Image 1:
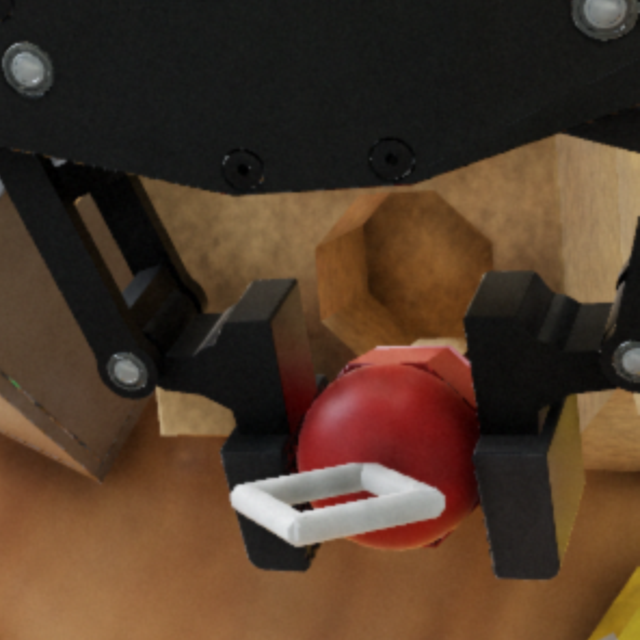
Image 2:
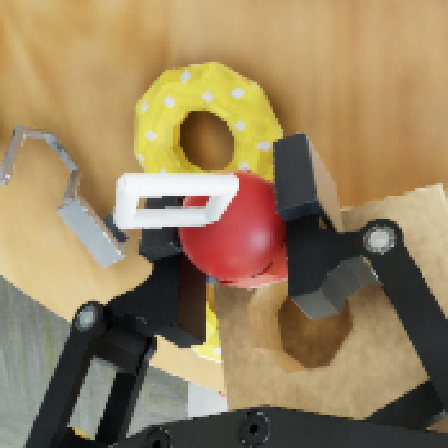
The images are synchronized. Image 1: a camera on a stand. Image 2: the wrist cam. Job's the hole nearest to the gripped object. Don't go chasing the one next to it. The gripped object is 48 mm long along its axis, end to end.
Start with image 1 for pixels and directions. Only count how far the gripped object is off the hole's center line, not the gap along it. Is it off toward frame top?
No

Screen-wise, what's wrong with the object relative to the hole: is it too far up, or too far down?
It's too far down on the screen.

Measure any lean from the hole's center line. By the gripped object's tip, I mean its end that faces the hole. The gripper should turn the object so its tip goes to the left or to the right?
So the tip goes to the right.

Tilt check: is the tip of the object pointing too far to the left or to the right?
left

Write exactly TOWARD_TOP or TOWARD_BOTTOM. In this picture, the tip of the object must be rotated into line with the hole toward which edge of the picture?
TOWARD_TOP

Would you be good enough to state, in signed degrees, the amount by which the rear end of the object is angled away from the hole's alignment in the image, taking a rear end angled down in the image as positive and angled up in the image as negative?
-4°

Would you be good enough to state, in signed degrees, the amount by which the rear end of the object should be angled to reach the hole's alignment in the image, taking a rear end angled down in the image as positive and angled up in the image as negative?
+4°

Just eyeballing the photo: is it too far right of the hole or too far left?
It's too far right.

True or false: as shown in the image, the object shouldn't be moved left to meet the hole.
False
